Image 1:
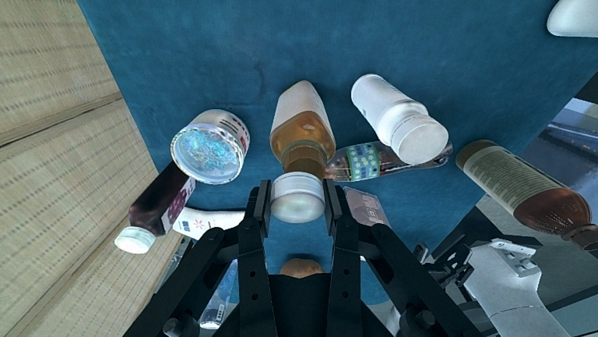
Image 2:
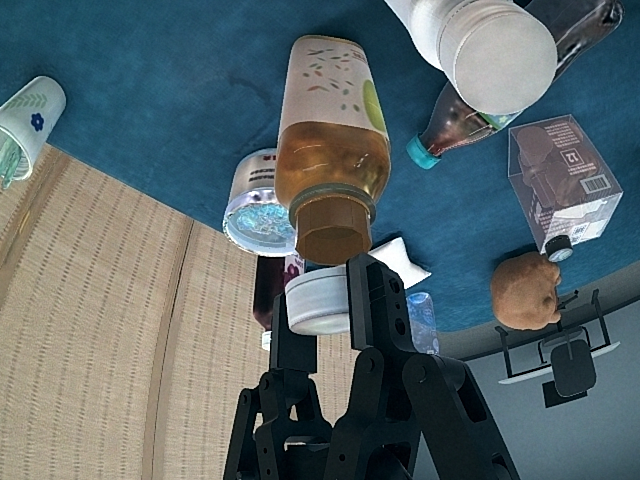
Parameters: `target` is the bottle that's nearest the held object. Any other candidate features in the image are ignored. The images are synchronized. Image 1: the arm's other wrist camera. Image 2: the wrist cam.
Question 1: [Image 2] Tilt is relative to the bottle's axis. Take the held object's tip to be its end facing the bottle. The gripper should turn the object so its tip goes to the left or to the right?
So the tip goes to the right.
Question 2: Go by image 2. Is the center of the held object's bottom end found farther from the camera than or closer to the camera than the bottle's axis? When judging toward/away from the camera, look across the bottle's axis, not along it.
farther
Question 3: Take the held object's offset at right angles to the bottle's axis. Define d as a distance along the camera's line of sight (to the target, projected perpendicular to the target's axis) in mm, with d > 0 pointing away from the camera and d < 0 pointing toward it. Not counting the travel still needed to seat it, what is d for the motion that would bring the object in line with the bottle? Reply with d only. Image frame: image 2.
-7.3
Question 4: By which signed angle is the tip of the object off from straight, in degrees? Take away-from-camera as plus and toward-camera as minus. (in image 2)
-5°
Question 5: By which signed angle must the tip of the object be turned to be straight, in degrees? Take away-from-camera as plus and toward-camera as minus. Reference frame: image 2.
+5°
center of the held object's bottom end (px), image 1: [297, 189]
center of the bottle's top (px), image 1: [304, 173]
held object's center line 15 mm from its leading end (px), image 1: [297, 205]
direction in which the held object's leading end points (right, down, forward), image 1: [-0.02, -0.71, 0.71]
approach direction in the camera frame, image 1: [-0.01, -0.61, 0.79]
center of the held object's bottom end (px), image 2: [330, 285]
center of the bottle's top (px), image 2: [333, 247]
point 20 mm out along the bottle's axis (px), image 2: [335, 287]
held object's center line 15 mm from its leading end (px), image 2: [335, 317]
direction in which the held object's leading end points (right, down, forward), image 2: [-0.11, -0.88, 0.47]
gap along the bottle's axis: 15.3 mm
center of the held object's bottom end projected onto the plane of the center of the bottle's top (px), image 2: [329, 255]
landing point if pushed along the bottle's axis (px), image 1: [297, 177]
